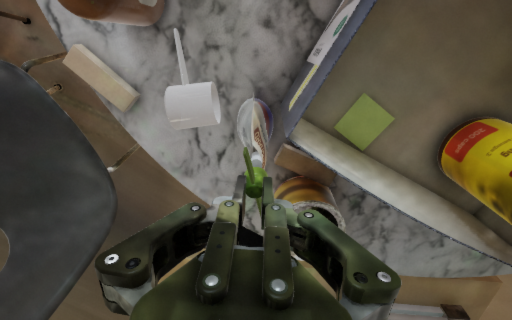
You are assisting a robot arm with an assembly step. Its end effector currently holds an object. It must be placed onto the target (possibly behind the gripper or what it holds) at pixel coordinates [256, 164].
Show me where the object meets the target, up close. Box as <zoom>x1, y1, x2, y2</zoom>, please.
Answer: <zoom>200, 120, 300, 220</zoom>
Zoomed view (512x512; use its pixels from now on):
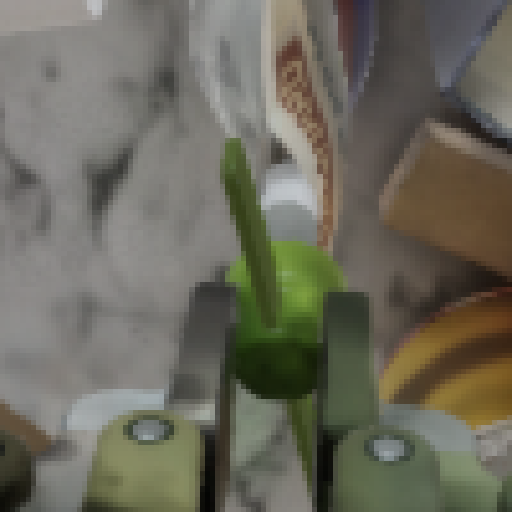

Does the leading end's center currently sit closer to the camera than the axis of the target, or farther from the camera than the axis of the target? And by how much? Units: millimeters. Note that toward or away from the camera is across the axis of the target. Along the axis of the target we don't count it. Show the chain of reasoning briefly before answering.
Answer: Leading end at [287, 279], target at [287, 230]
Gap along the axis ≈ 7.5 mm
Pushed straight on, it lands at [288, 256]
Its miss has a component of 26.4 px farther from the camera
Scale that way ≈ 5.83 px/mm
Offset = 26.4 / 5.83 = 4.5 mm
Answer: Farther, 4.5 mm

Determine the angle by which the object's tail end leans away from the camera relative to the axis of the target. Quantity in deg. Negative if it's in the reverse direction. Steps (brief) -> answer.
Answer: If it were straight, the object would be seen about 28° from end-on
It's seen about 38° from end-on
Its tail end leans 38 - 28 = 10° farther from the camera, so its leading end points closer to the camera
Answer: 10

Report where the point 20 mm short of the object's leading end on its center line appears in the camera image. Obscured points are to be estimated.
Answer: [281, 369]

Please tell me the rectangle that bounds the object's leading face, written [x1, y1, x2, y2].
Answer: [230, 233, 344, 322]

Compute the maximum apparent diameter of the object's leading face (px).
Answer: 114 px

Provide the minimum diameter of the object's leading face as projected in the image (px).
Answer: 89 px

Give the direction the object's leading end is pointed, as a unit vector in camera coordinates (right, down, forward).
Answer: [0.04, -0.58, 0.82]

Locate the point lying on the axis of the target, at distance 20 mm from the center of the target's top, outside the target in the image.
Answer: [282, 292]
